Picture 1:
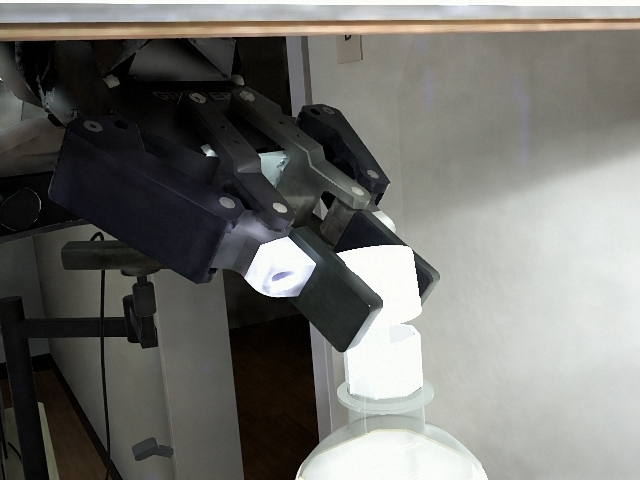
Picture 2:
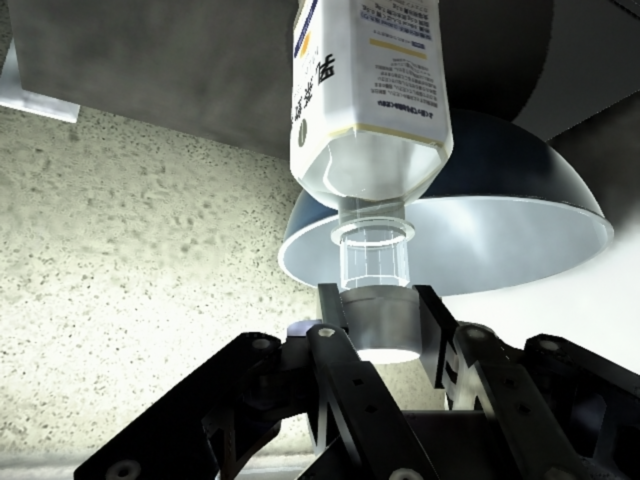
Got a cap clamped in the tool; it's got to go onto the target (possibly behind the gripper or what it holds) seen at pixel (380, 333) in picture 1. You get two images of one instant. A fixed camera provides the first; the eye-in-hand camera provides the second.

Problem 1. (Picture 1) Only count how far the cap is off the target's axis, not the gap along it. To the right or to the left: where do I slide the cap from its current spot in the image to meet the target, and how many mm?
To the right, 1.5 mm
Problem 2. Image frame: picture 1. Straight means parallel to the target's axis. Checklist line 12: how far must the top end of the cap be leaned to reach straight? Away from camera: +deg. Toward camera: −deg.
-3°
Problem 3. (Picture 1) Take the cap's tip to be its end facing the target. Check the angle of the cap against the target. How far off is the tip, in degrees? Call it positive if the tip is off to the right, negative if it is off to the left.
+4°
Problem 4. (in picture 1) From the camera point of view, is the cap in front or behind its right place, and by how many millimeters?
Behind, 1.1 mm
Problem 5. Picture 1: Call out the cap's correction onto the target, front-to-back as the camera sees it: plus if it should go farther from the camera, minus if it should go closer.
-1.1 mm
